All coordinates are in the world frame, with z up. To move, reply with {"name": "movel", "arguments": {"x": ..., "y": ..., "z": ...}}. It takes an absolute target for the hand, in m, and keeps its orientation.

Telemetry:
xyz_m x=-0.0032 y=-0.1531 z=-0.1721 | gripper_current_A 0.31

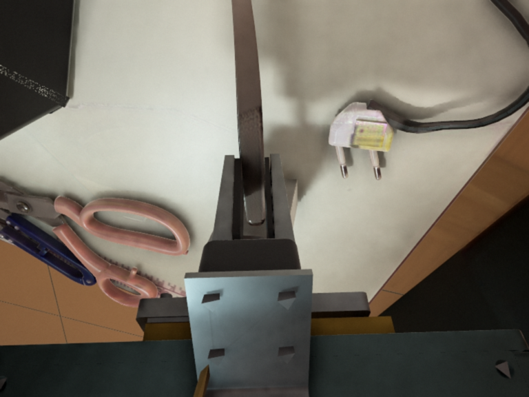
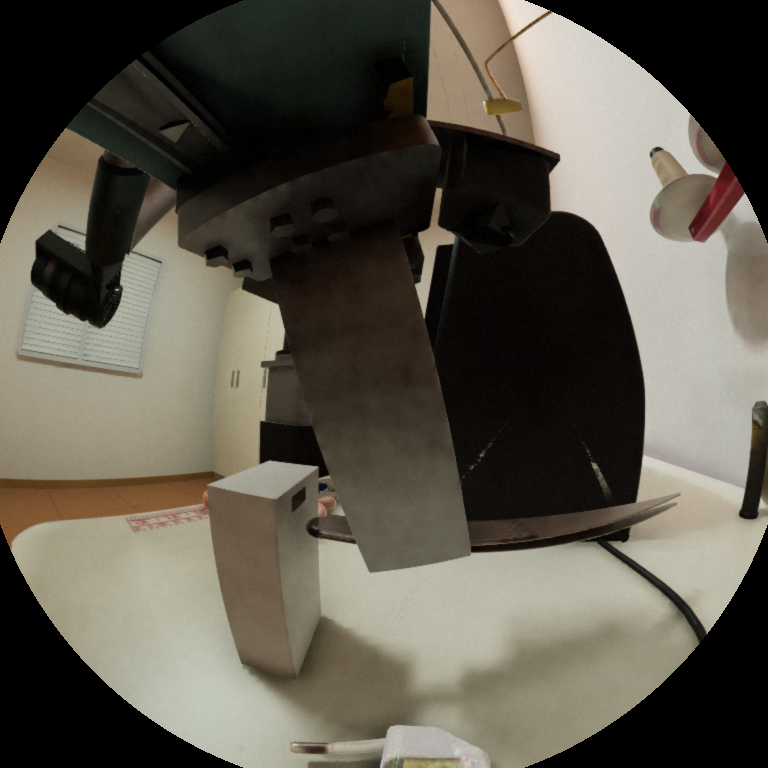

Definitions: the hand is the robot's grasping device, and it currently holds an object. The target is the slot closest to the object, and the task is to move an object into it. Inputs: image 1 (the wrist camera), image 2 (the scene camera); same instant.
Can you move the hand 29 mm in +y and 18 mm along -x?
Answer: {"name": "movel", "arguments": {"x": -0.0212, "y": -0.1241, "z": -0.1721}}
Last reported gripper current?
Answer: 0.31 A
